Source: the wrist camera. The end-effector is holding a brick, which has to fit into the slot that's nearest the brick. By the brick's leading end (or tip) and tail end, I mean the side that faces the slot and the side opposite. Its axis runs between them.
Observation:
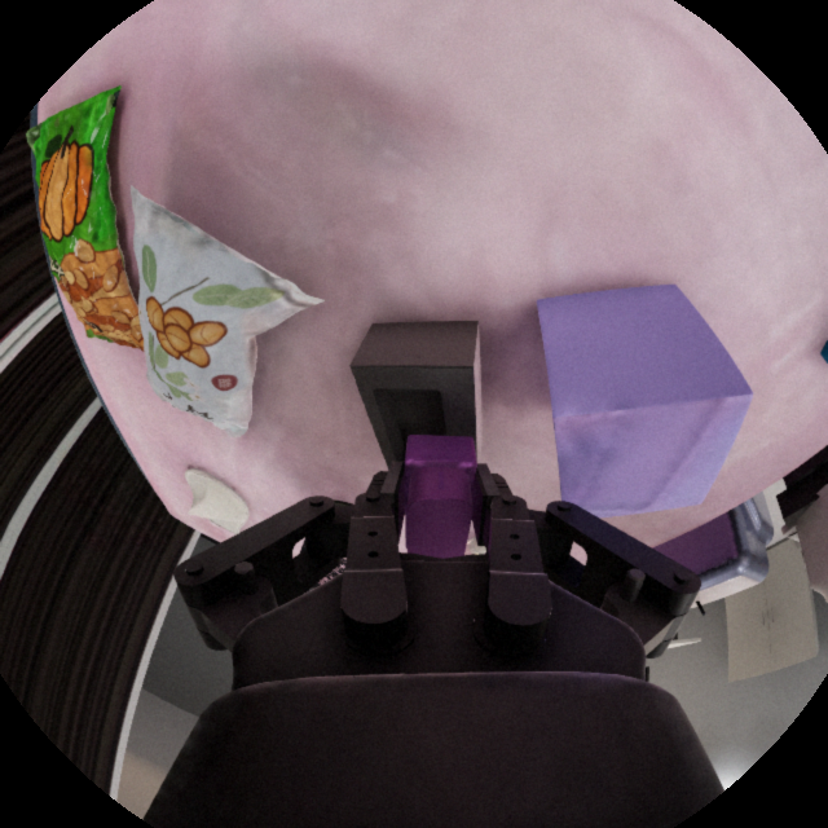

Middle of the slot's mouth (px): (416, 435)
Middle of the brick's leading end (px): (437, 486)
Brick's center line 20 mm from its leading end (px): (437, 515)
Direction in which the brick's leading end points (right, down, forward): [0.05, -0.52, 0.85]
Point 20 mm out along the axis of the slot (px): (408, 469)
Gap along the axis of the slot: 17.5 mm
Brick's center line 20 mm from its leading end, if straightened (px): (430, 521)
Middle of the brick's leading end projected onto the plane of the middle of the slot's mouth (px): (442, 458)

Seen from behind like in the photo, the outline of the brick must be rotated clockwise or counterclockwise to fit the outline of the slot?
counterclockwise

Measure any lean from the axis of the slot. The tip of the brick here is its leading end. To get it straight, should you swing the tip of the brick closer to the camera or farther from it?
closer

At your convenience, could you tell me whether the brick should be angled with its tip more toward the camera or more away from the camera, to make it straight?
Toward

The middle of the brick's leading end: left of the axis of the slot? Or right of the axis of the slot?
Right

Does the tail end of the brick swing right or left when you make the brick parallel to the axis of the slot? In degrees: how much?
7 degrees left

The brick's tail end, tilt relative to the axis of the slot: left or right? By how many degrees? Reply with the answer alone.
7 degrees right

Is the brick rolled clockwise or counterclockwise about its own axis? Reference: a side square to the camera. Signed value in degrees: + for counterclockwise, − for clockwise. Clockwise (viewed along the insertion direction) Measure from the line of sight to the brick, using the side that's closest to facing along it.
-3

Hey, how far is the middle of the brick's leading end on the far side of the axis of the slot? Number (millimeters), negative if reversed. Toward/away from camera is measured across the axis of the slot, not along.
14.3

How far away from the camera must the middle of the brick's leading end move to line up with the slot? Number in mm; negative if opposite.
-14.3
